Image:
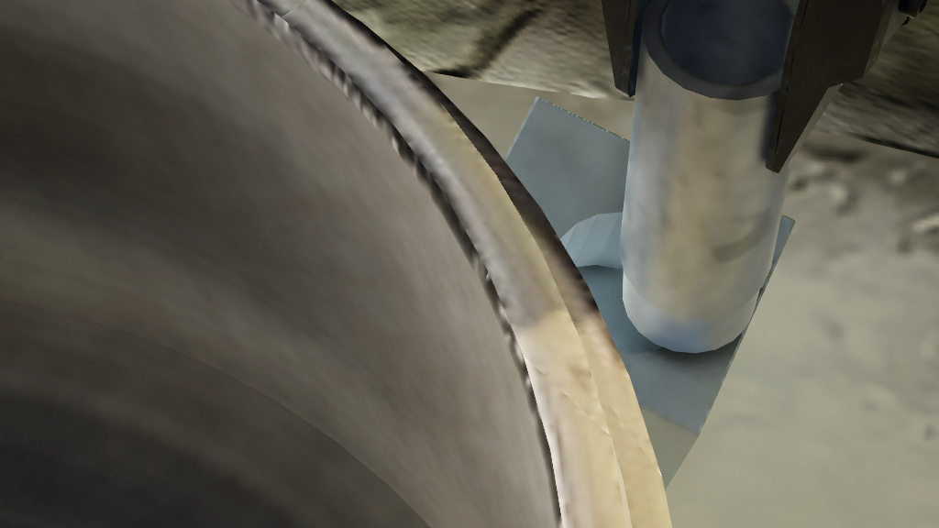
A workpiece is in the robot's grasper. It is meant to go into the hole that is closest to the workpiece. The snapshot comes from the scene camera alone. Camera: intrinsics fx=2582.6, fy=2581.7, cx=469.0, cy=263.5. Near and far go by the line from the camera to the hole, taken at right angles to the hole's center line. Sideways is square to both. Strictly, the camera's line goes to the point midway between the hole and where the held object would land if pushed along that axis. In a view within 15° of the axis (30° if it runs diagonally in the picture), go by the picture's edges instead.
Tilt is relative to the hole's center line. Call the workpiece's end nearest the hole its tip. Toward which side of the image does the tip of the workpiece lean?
Right

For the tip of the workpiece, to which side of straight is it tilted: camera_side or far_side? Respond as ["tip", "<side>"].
["tip", "camera_side"]

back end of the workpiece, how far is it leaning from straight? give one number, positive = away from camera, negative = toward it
+2°

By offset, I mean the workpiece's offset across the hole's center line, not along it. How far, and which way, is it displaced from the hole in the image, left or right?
11.3 mm right
